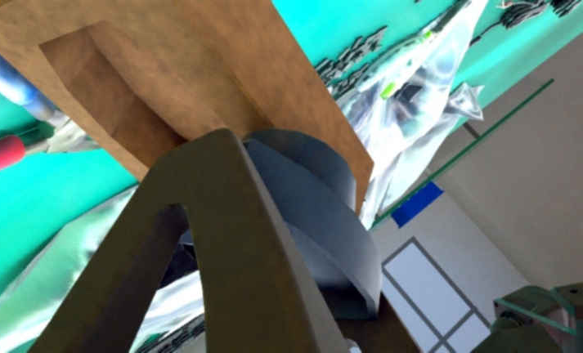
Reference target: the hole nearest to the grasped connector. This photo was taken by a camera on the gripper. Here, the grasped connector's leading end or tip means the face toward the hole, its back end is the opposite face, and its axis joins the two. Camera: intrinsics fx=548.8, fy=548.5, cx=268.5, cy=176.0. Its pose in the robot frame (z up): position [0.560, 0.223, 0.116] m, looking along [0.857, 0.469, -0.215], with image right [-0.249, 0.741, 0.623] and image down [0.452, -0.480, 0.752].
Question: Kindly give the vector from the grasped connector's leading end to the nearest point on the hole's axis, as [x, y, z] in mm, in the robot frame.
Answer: [12.4, -15.2, -26.2]
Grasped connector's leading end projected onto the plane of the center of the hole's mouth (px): [299, 156]
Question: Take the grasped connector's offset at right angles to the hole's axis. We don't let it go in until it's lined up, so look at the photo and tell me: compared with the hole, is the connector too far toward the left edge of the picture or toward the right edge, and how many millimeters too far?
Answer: Toward the right edge, 29.6 mm
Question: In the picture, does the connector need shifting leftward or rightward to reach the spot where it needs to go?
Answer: It needs shifting leftward.
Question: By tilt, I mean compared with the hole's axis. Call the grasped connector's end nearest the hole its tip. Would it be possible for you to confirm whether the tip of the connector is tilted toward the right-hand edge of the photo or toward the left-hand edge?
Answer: It is tilted toward the left-hand edge.
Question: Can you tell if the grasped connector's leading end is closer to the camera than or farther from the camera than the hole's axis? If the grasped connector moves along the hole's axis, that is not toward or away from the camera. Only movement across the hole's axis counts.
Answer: Closer
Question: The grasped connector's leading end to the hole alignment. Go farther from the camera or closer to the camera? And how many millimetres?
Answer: Farther, 14.0 mm
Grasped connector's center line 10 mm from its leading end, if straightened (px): [280, 205]
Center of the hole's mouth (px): [160, 127]
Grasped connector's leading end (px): [296, 165]
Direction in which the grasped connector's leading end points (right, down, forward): [0.21, -0.83, 0.51]
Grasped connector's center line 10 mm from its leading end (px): [286, 207]
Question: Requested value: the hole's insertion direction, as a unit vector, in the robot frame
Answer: [0.00, 0.86, -0.50]
